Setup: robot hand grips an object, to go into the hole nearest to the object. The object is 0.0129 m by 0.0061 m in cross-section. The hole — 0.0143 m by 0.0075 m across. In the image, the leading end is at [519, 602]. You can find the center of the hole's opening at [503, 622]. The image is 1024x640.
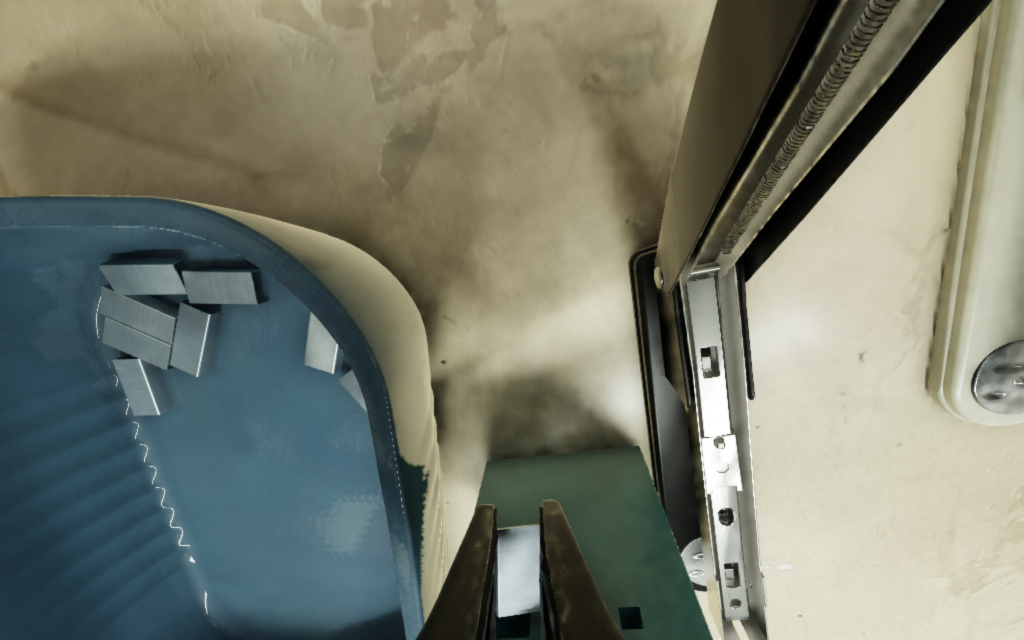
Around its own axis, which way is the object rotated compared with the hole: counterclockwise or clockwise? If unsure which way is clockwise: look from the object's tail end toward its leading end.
counterclockwise
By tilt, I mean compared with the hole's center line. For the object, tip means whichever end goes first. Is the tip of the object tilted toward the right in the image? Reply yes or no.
no
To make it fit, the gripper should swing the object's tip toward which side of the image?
Right
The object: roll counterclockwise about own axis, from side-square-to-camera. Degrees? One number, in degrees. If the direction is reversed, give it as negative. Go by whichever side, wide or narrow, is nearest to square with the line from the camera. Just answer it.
9.3
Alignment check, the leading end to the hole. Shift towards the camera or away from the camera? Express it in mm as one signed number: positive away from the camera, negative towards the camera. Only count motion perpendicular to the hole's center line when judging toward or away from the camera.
-1
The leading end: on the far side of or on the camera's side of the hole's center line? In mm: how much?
far side, 1 mm
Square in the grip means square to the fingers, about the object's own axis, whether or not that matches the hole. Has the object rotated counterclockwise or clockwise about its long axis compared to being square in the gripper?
counterclockwise
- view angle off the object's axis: 39.6°
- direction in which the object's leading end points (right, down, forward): [0.01, 0.97, 0.24]
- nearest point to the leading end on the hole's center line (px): [501, 614]
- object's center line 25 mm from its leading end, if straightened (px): [501, 526]
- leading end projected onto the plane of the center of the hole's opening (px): [521, 611]
